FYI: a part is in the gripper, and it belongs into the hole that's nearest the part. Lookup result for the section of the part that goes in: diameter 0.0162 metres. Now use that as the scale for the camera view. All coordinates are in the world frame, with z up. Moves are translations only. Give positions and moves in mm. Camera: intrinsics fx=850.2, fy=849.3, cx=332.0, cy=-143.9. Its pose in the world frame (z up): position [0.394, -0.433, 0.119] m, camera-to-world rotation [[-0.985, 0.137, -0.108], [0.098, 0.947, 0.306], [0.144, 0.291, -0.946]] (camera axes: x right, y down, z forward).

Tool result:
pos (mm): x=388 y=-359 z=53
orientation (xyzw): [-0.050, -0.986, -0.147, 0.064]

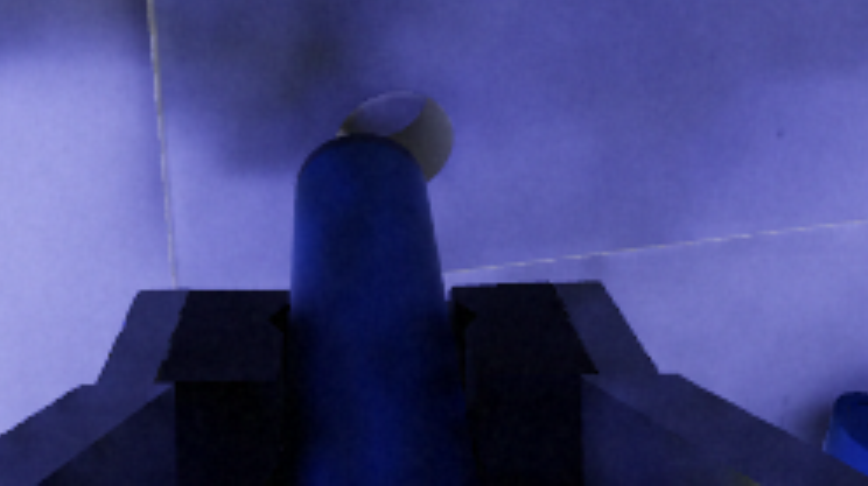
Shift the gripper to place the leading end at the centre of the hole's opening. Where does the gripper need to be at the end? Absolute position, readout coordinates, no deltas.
x=381 y=-355 z=41
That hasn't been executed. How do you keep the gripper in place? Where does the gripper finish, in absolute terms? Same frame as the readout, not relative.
x=388 y=-359 z=53
